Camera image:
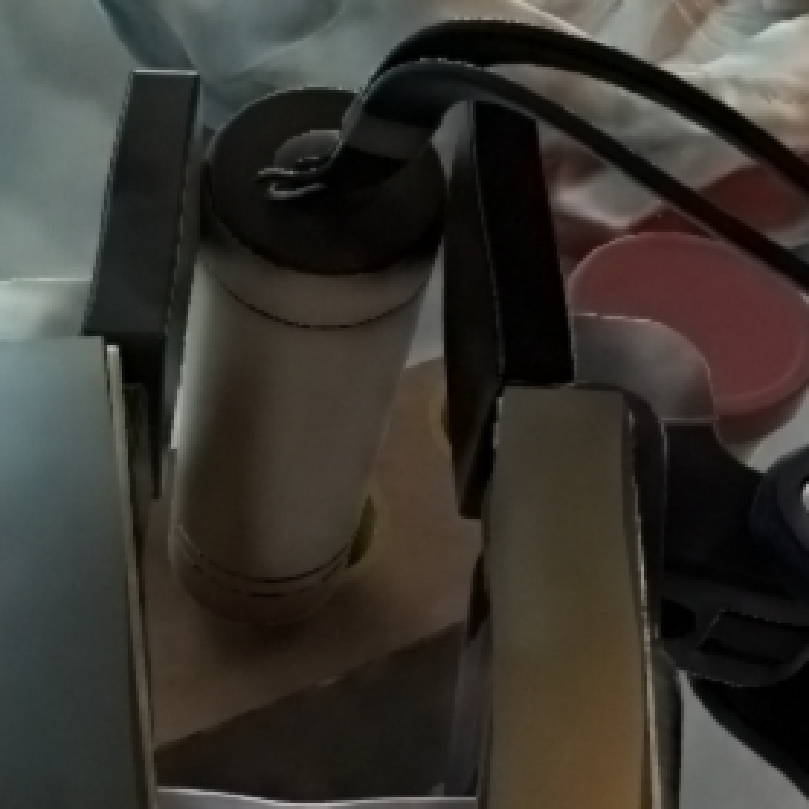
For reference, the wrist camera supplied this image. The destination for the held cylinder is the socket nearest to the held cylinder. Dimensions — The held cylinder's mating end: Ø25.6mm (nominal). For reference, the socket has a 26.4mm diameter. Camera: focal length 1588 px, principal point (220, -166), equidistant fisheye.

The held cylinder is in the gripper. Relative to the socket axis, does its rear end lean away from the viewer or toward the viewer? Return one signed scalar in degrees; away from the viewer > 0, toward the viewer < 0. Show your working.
If it were straight, the held cylinder would be seen about 38° from end-on
It's seen about 26° from end-on
Its rear end leans 38 - 26 = 12° toward the viewer, so its bottom points away from the viewer
Answer: -12

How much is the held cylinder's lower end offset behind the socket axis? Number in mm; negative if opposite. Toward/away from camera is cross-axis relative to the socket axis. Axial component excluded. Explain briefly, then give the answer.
Bottom at (257, 549), socket at (290, 513)
Gap along the axis ≈ 5.4 mm
Pushed straight in, it lands at (253, 571)
Its miss has a component of 63.7 px toward the viewer
Scale that way ≈ 5.11 px/mm
Offset = 63.7 / 5.11 = 12.5 mm
Answer: -12.5

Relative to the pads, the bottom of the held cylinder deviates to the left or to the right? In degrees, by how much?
left, 2 deg
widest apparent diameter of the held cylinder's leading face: 178 px
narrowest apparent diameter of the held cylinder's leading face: 155 px
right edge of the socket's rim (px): (376, 528)
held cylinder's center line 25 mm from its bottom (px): (273, 469)
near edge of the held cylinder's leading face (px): (241, 627)
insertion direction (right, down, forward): [-0.10, 0.89, 0.45]
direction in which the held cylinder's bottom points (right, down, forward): [-0.06, 0.78, 0.63]
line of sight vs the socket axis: 40 deg
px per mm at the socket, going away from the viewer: 5.0
